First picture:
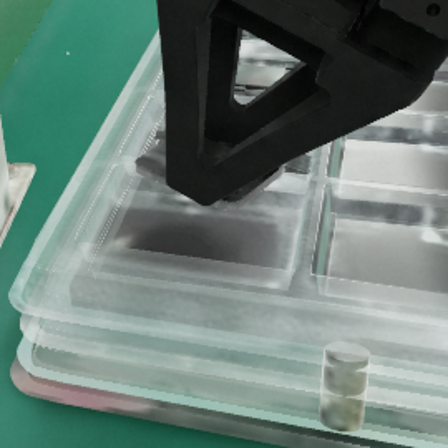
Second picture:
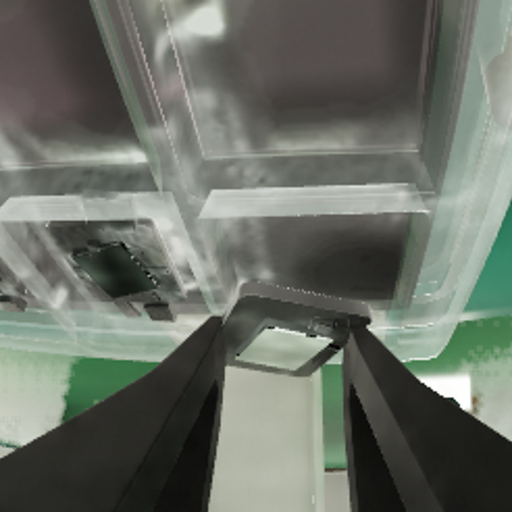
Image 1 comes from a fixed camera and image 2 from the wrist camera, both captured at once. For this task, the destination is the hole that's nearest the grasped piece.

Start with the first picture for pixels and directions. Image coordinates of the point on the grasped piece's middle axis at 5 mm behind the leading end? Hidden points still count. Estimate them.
(209,157)
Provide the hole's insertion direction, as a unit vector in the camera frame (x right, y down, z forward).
[0.07, 0.79, 0.61]
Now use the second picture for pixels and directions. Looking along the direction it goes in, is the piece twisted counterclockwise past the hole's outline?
No.
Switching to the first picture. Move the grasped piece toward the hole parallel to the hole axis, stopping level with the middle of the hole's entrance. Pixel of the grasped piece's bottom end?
(207,196)
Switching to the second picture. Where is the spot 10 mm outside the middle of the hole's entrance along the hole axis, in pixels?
(319,334)
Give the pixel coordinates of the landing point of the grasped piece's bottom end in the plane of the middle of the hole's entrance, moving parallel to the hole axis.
(281,295)
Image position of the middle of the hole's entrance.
(318,297)
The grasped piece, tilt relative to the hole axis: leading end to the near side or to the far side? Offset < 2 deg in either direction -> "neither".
neither
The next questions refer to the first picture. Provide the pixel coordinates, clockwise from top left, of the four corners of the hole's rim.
(117,162), (311,184), (294,271), (76,241)
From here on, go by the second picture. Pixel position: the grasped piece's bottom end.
(281,330)
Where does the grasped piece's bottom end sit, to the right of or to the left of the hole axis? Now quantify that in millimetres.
Left, 8.8 mm
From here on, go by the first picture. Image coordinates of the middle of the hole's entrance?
(197,211)
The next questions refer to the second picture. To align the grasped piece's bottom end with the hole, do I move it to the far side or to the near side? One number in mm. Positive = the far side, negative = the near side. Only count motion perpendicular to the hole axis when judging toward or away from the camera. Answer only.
1.1
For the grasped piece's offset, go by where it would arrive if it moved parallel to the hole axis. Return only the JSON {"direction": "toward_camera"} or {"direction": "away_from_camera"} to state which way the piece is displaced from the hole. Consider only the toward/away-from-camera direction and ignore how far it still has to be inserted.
{"direction": "toward_camera"}
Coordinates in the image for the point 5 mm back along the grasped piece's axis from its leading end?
(280,350)
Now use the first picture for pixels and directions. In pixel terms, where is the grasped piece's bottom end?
(208,171)
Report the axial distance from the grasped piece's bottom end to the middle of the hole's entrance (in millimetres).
9.5 mm
